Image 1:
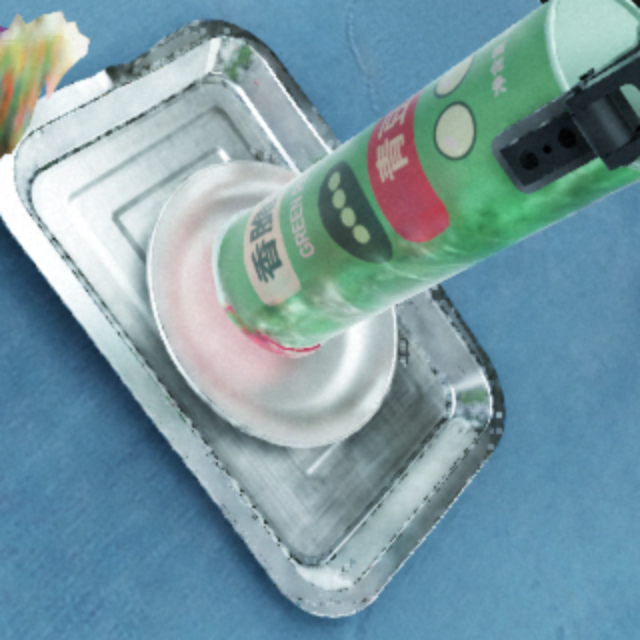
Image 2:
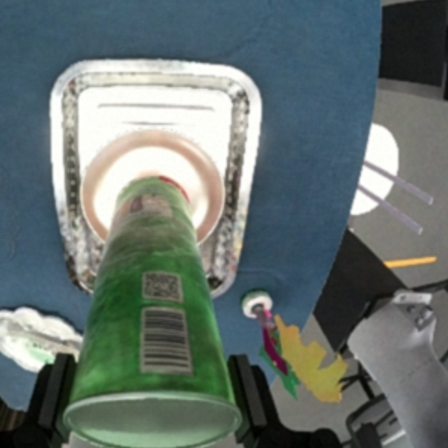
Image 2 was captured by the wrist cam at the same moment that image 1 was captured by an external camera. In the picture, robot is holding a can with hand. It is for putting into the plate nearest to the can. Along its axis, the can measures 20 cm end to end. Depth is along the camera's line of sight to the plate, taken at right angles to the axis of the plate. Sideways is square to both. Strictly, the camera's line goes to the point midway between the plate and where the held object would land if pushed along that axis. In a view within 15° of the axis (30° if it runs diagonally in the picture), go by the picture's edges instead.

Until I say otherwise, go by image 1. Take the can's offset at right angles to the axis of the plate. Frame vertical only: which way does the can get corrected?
Toward the bottom
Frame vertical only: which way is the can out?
Toward the top
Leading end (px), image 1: (275, 282)
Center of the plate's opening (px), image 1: (281, 298)
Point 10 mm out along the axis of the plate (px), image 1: (294, 290)
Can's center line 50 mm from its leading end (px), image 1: (343, 241)
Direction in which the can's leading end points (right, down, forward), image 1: [-0.59, 0.32, 0.74]
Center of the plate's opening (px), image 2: (152, 201)
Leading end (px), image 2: (152, 209)
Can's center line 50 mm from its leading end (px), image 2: (152, 237)
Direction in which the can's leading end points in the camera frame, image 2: [-0.05, -0.39, 0.92]
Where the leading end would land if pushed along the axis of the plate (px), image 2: (152, 208)
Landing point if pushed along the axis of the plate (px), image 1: (271, 285)
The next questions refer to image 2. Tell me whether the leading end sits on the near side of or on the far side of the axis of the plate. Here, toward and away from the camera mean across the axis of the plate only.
Far side
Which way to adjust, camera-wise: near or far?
Near.
